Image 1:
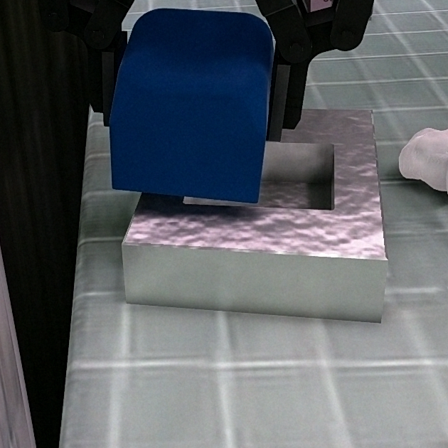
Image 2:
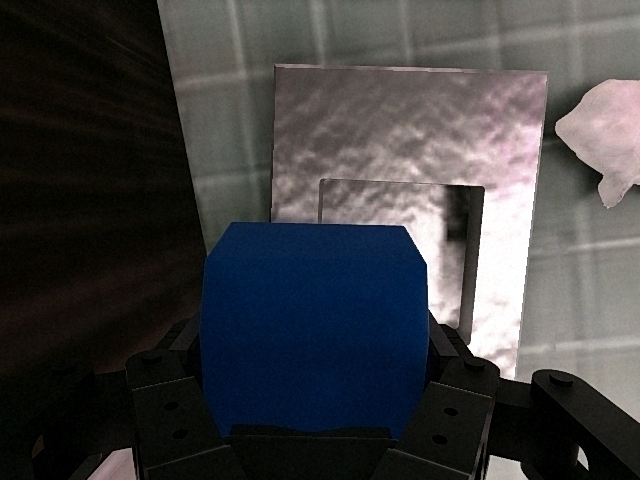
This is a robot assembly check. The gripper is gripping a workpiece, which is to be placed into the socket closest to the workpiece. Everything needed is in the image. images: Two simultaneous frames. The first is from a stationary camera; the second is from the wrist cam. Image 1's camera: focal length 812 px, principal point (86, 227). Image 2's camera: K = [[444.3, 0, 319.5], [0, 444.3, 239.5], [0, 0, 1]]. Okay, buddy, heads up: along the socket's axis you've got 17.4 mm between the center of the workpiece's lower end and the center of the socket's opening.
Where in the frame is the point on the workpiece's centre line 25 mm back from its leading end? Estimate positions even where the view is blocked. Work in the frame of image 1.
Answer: (194, 106)

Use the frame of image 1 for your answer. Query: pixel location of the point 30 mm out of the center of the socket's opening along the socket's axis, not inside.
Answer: (263, 113)

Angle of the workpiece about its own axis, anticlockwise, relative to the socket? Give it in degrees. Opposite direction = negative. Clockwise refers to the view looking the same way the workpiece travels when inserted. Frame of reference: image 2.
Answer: 1

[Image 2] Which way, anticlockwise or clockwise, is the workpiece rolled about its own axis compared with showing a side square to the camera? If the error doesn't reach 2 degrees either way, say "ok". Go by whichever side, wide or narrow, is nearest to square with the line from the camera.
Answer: ok

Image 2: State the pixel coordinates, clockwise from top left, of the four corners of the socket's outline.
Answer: (319, 178), (485, 186), (470, 346), (312, 334)

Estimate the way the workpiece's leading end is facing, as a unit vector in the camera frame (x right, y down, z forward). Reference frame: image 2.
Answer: [0.01, -0.32, 0.95]

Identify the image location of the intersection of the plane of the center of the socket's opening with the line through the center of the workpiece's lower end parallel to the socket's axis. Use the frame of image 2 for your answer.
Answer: (320, 292)

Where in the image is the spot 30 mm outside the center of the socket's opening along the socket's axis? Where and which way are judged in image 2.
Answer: (402, 278)

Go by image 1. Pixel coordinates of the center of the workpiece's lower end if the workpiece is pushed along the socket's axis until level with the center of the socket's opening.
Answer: (193, 184)

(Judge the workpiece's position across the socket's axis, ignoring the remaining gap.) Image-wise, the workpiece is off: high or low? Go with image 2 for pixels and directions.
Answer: Low

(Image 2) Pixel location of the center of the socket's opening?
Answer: (395, 262)

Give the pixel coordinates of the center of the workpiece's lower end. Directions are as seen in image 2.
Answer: (316, 303)

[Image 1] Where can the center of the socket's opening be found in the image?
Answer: (261, 172)

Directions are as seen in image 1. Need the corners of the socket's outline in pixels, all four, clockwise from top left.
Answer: (201, 140), (334, 143), (334, 210), (182, 203)

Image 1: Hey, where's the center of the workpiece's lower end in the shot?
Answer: (192, 151)

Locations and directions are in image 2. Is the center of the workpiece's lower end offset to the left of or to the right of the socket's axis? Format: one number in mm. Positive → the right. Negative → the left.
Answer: -31

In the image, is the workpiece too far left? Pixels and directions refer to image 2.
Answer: Yes

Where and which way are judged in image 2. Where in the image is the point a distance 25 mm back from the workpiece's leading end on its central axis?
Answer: (314, 337)

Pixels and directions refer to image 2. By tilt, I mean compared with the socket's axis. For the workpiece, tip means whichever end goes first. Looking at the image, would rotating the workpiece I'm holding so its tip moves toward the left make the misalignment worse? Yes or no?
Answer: Yes

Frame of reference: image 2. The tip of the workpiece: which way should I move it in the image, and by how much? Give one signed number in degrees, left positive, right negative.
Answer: -4°

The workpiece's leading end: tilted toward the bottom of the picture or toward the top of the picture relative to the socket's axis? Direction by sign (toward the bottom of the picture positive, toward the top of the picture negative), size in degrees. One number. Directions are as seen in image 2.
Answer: -12

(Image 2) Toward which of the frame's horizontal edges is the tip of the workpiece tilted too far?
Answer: Toward the top edge

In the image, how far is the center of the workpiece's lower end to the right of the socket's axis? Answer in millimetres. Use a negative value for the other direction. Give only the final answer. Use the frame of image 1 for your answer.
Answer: -32

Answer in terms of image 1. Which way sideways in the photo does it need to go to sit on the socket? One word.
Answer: right
